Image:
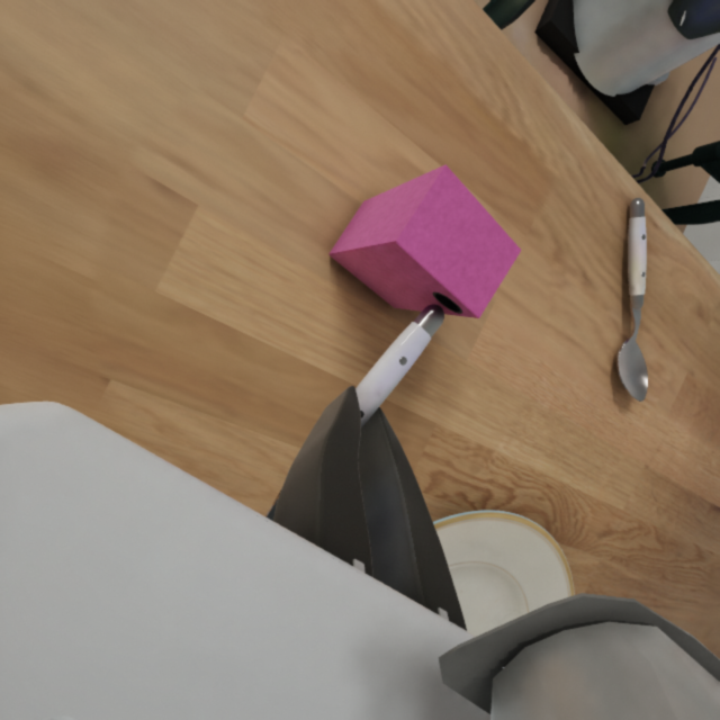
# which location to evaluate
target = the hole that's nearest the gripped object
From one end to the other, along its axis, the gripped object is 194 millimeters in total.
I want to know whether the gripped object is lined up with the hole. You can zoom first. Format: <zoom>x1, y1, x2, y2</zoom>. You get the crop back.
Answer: <zoom>320, 230, 480, 390</zoom>
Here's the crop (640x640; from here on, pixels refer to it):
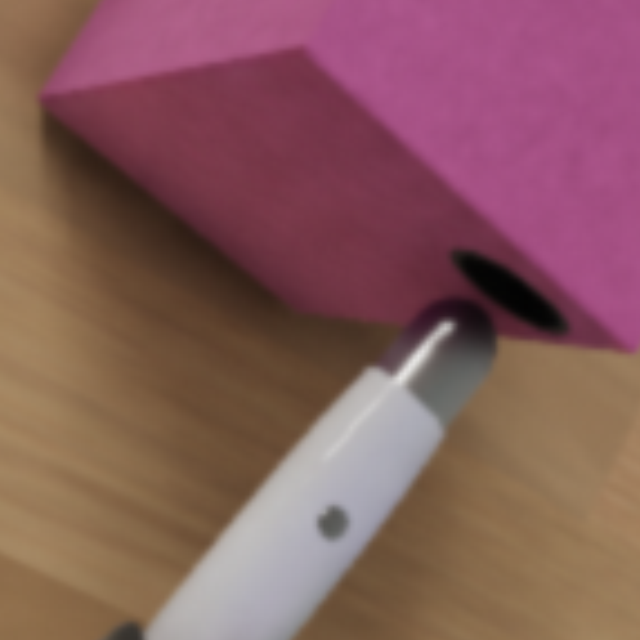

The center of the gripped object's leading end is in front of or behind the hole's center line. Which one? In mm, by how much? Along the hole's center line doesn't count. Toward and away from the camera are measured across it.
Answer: Behind, 7.0 mm

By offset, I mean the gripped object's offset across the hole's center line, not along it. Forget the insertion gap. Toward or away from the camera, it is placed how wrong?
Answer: Too far away from the camera

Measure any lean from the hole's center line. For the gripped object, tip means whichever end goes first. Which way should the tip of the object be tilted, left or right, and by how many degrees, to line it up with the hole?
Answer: Left, 7 degrees

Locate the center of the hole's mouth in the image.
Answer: (509, 292)

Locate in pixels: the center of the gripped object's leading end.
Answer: (481, 308)

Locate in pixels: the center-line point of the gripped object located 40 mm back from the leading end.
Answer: (281, 555)

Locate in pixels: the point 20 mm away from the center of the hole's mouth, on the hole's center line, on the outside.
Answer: (422, 431)

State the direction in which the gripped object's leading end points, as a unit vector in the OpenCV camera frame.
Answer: [0.63, -0.77, 0.10]

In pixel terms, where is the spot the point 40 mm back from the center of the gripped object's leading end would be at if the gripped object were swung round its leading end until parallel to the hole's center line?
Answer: (311, 578)

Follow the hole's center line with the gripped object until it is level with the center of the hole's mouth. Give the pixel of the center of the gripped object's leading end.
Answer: (486, 299)
